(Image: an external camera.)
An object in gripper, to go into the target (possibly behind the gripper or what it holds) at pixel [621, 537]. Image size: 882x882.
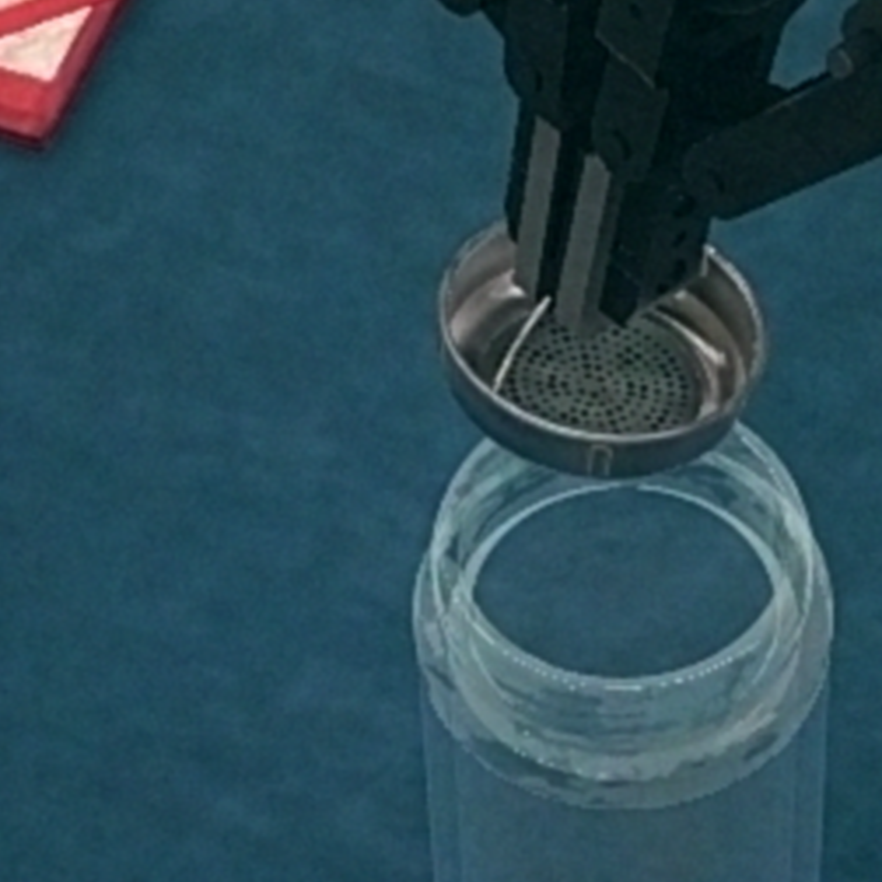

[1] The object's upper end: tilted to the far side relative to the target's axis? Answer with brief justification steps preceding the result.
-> If it were straight, the object would be seen about 36° from end-on
It's seen about 45° from end-on
Its upper end leans 45 - 36 = 9° to the far side, so its leading end points to the near side
=> Yes

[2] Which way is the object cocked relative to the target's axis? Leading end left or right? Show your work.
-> Leading end at [590, 386]
10 mm back along its center line: [599, 341]
If it were straight, that would be at [589, 348]
The difference has a component of 9.3 px right
At about 6.43 px/mm, that's 9.3 / 6.43 = 1.4 mm
Its upper end leans asin(1.4 / 10) = 8° that way, so its leading end points left
=> Left

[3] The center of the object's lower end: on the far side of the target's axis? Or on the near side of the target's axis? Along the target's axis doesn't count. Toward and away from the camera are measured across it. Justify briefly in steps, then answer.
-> Leading end at [590, 386], target at [621, 537]
Gap along the axis ≈ 15.7 mm
Pushed straight in, it lands at [591, 444]
Its miss has a component of 92.9 px to the far side
Scale that way ≈ 5.18 px/mm
Offset = 92.9 / 5.18 = 17.9 mm
=> Far side
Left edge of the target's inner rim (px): [455, 538]
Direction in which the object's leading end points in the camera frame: [-0.13, 0.66, 0.74]
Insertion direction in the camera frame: [0.01, 0.55, 0.84]
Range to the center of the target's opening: 83.2 cm
